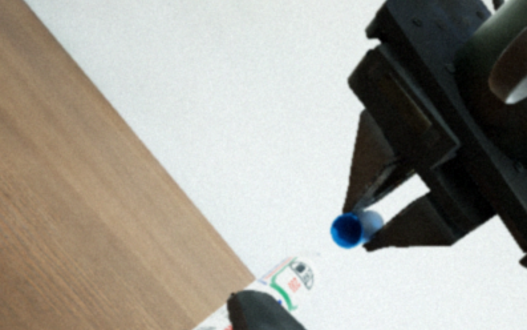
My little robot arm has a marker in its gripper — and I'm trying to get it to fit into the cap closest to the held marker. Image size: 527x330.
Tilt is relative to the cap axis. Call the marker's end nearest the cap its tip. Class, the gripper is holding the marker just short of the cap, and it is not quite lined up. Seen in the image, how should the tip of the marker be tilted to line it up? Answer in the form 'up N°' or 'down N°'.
down 8°
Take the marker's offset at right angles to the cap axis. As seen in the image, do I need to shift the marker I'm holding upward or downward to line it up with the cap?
upward
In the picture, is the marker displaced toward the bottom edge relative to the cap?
Yes
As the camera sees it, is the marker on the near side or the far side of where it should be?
the far side
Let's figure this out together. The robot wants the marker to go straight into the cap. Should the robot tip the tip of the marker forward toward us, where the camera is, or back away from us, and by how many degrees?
Forward toward us, 5 degrees.
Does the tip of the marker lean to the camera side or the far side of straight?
It leans to the far side, by 5°.
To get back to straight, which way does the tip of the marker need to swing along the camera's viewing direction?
Toward the camera
